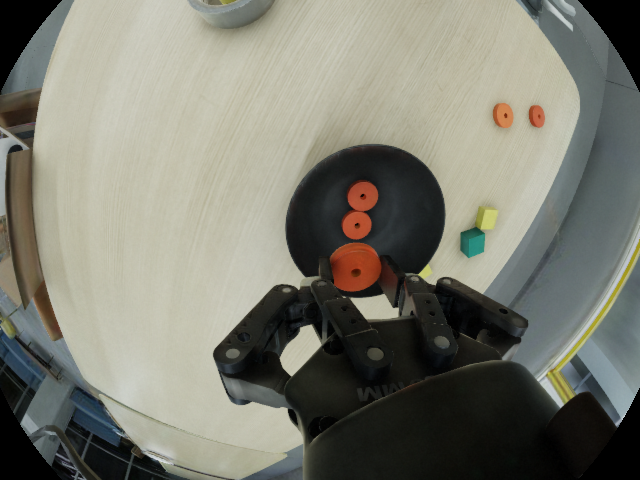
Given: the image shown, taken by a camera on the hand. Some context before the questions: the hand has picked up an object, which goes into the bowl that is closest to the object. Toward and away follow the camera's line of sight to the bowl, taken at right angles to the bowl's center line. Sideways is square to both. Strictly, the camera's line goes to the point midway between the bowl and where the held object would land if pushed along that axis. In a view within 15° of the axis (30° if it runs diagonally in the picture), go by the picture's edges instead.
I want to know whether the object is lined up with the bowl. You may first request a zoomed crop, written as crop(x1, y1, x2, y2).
crop(130, 20, 510, 400)
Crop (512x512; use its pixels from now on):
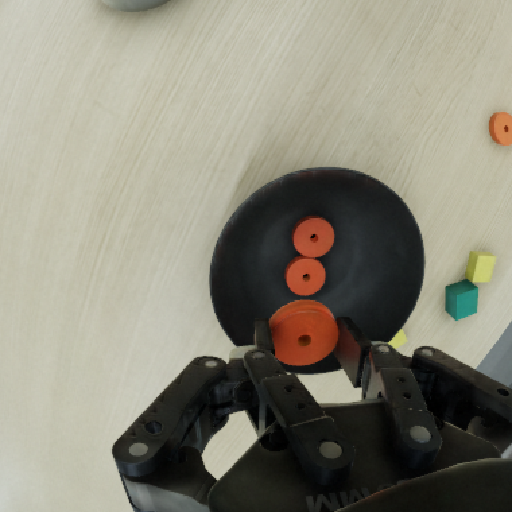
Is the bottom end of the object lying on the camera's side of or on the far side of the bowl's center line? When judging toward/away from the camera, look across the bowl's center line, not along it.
Camera's side
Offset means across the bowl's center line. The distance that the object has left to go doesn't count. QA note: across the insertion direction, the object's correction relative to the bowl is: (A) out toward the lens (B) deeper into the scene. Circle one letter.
B
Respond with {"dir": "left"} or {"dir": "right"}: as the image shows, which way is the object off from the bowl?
{"dir": "left"}
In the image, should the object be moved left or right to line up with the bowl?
Right
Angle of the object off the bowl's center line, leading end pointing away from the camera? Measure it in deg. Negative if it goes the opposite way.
-5
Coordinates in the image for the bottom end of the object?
(301, 328)
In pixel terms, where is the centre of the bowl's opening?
(325, 284)
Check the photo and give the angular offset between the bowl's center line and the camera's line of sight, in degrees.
28
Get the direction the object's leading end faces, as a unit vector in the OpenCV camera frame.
[-0.06, -0.52, 0.85]
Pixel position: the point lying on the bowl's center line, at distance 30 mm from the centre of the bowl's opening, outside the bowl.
(336, 303)
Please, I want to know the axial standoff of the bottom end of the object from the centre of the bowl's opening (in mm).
68.5
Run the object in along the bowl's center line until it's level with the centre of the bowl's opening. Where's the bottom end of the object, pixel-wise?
(283, 278)
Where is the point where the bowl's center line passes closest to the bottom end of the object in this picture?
(355, 334)
